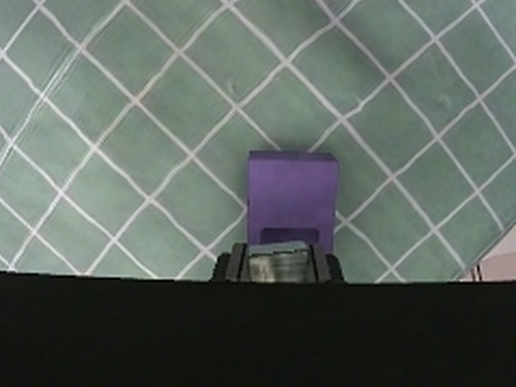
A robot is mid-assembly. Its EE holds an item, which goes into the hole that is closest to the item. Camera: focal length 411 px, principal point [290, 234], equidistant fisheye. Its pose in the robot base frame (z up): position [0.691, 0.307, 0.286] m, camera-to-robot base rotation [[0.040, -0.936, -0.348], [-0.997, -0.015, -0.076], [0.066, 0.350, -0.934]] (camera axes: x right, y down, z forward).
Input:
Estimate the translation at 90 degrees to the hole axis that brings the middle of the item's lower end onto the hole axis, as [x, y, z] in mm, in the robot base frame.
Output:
[3.6, -6.4, 0.0]
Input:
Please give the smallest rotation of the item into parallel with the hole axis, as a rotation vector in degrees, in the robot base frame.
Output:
[0, -7, 0]
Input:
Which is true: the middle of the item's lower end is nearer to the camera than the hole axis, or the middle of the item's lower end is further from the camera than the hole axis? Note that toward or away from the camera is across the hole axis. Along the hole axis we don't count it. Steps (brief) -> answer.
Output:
Leading end at [278, 262], hole at [289, 248]
Gap along the axis ≈ 11.4 mm
Pushed straight in, it lands at [277, 254]
Its miss has a component of 4.2 px further from the camera
Scale that way ≈ 1.66 px/mm
Offset = 4.2 / 1.66 = 2.5 mm
So: further
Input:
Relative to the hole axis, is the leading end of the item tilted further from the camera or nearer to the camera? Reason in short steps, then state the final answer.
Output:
Leading end at [278, 262]
10 mm back along its center line: [279, 268]
If it were straight, that would be at [279, 270]
The difference has a component of 2.1 px nearer to the camera
At about 1.77 px/mm, that's 2.1 / 1.77 = 1.2 mm
Its tail end leans asin(1.2 / 10) = 7° that way, so its leading end points further from the camera
So: further
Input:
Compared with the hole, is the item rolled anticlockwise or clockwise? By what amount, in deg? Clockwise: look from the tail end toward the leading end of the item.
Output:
anticlockwise, 7°
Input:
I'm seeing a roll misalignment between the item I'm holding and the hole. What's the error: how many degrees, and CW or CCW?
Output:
7° CCW
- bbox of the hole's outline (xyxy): [259, 227, 319, 268]
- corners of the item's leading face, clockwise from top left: [247, 245], [305, 239], [308, 278], [252, 284]
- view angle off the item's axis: 18°
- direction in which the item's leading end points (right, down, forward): [-0.07, -0.24, 0.97]
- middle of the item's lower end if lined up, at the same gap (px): [290, 256]
